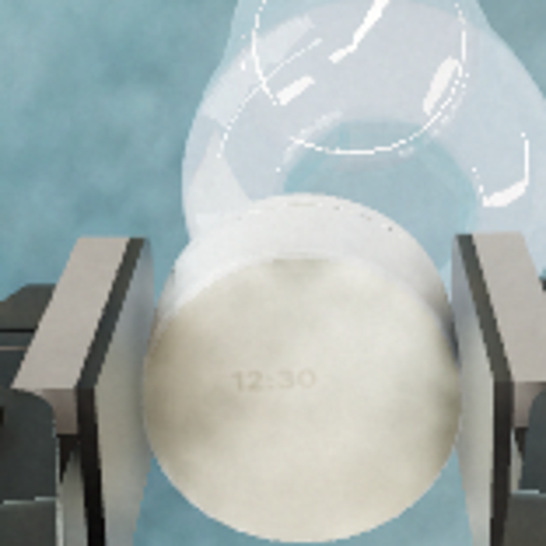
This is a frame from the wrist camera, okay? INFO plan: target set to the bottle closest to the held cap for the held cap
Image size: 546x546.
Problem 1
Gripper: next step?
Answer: Tilt the held cap's tail end 5.5° closer to the camera, pivoting on its leading end. Move the held cap 9 mm right. Then push it straight on.
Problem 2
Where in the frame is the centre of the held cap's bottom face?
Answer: [305, 332]
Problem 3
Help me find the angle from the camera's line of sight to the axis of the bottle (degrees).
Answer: 15.9°
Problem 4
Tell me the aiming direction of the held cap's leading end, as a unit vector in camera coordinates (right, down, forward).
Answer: [-0.03, -0.35, 0.94]
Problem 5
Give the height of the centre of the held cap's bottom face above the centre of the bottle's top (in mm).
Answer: 32 mm
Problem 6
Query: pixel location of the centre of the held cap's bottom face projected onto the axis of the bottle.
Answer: [387, 321]
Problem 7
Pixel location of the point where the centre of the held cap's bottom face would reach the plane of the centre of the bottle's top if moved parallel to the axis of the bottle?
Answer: [310, 249]
